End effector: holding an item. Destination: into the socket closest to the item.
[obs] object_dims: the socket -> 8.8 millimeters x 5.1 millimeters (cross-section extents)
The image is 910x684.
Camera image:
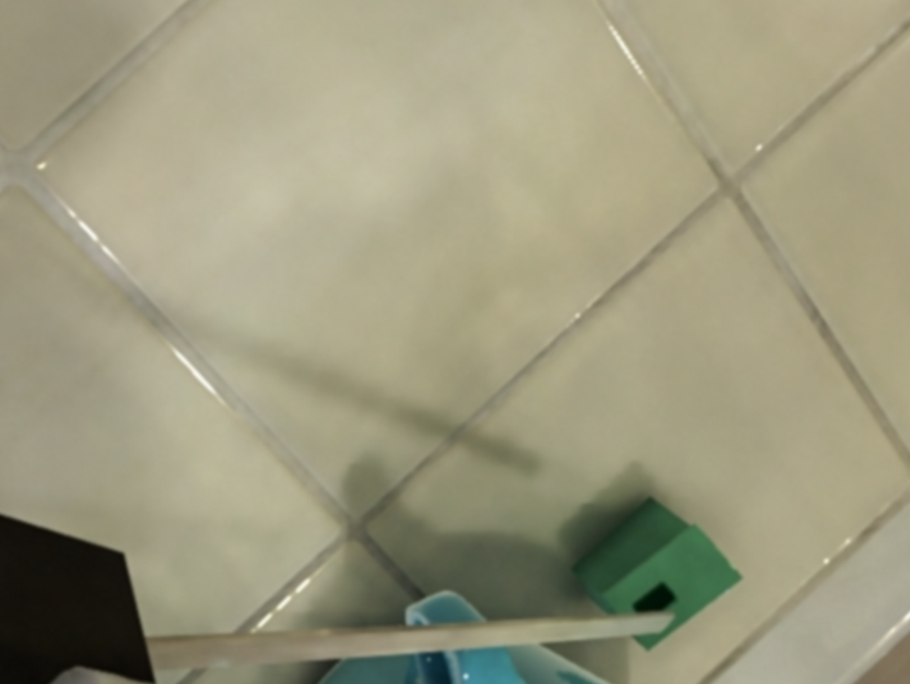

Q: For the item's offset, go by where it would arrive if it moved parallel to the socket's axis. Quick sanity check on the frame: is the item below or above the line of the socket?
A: Below
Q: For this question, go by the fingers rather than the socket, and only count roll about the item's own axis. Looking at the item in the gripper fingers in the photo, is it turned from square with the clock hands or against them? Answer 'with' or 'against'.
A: against
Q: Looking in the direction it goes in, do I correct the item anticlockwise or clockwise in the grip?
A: clockwise
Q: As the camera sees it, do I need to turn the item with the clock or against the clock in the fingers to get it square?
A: with
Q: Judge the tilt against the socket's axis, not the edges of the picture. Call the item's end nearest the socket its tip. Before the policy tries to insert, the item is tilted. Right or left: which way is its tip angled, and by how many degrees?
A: Right, 27 degrees
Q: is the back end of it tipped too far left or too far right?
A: left
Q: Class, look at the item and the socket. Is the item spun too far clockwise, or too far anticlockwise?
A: anticlockwise
